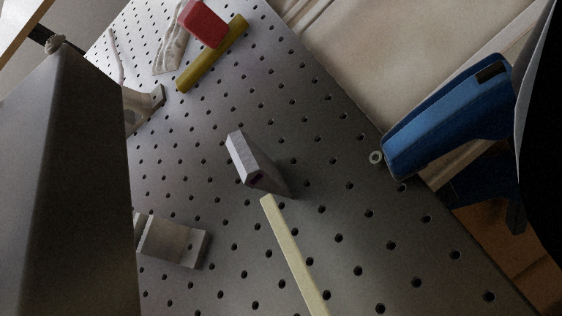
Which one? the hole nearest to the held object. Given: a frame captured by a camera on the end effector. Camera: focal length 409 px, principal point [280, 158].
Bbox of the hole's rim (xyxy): [248, 173, 263, 185]
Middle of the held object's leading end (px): [265, 197]
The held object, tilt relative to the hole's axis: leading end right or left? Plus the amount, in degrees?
Right, 0.7 degrees
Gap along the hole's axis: 21.2 mm
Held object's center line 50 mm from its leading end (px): [296, 263]
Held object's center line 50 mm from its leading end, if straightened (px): [298, 263]
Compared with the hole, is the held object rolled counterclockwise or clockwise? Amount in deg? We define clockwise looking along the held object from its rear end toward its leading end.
Unclear from this view: somewhere between 40.0 degrees clockwise and 11.0 degrees clockwise. I'd look again from closer, or from another side.
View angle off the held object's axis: 50.2 degrees
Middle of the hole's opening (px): [256, 179]
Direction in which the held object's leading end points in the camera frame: [-0.35, -0.63, 0.69]
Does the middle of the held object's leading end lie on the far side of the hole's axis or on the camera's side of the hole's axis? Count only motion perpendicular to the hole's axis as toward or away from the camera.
Camera's side
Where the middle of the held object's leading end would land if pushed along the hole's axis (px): [254, 174]
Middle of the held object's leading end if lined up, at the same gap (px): [267, 202]
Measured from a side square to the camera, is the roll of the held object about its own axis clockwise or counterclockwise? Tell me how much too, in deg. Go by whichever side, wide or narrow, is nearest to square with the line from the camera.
Hard to tell from this view: somewhere between 9.0 degrees clockwise and 20.0 degrees counterclockwise. I'd look again from closer, or from another side.
